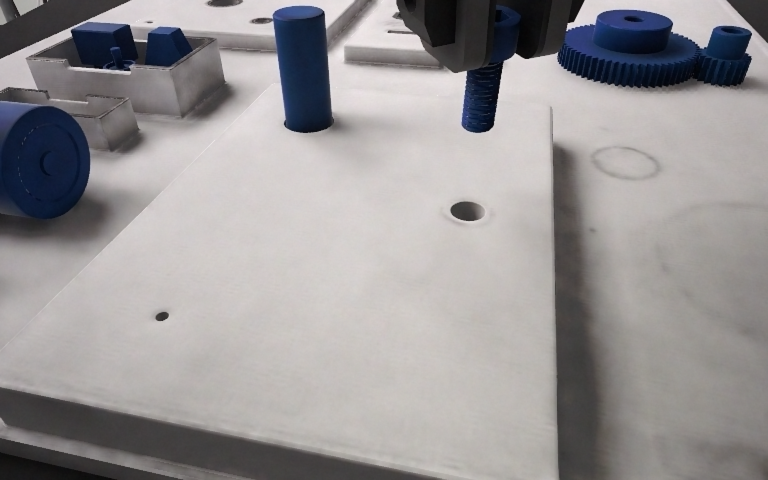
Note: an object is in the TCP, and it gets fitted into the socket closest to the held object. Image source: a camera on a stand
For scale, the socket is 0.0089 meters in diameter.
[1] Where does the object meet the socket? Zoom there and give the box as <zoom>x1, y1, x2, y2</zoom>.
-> <zoom>340, 30, 570, 260</zoom>
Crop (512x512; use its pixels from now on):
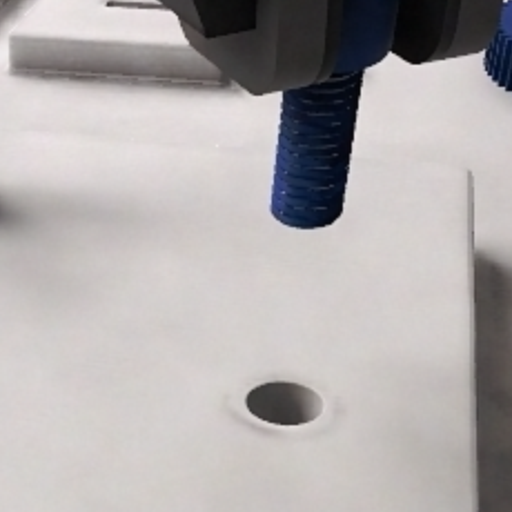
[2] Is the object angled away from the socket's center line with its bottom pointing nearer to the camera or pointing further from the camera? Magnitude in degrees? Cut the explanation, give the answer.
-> further, 8°
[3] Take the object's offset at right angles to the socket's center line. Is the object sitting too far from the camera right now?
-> Yes
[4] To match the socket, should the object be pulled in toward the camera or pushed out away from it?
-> Pulled in
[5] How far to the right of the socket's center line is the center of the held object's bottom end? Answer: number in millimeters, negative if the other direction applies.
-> 0
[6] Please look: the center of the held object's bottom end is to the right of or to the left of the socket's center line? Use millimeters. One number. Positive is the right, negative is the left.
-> 0
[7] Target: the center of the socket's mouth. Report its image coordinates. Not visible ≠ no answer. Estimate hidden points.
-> x=285, y=402
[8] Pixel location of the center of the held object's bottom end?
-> x=305, y=211
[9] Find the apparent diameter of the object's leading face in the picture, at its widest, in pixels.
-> 73 px
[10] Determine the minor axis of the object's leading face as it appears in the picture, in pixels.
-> 40 px
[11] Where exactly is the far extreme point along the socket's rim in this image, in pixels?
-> x=287, y=381
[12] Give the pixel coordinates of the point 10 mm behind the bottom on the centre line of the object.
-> x=316, y=132
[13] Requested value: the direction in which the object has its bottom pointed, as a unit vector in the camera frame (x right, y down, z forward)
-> [0.01, 0.71, 0.71]
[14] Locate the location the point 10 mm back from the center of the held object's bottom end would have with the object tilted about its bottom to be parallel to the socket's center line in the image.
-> x=314, y=126
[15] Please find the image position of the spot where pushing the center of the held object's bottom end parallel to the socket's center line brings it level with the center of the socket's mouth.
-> x=291, y=362
